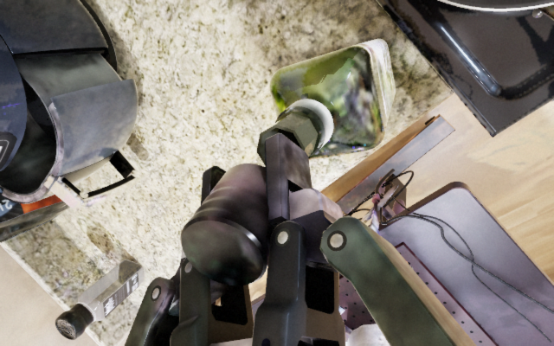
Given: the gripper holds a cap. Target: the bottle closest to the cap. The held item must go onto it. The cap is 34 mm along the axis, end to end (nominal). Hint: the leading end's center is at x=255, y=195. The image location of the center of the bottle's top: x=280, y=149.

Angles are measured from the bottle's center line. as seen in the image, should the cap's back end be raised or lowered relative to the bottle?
it should be raised.
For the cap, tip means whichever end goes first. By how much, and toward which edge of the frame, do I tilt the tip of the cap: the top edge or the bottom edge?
8° toward the bottom edge
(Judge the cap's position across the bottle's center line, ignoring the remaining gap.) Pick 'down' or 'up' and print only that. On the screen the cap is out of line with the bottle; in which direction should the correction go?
up
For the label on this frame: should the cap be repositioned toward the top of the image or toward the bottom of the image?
Top
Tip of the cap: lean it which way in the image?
Right
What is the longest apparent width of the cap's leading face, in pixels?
75 px
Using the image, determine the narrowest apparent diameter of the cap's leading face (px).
57 px
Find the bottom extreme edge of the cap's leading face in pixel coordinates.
x=257, y=224
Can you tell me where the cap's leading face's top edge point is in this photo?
x=252, y=163
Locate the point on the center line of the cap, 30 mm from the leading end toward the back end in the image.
x=226, y=246
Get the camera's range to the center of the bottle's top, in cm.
16.4 cm
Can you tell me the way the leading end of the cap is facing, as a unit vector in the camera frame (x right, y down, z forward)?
[0.27, -0.51, 0.82]
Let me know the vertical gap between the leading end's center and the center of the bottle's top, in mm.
33.8 mm
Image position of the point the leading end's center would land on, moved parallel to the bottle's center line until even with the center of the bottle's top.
x=282, y=166
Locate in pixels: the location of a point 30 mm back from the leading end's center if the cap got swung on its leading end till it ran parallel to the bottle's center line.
x=218, y=234
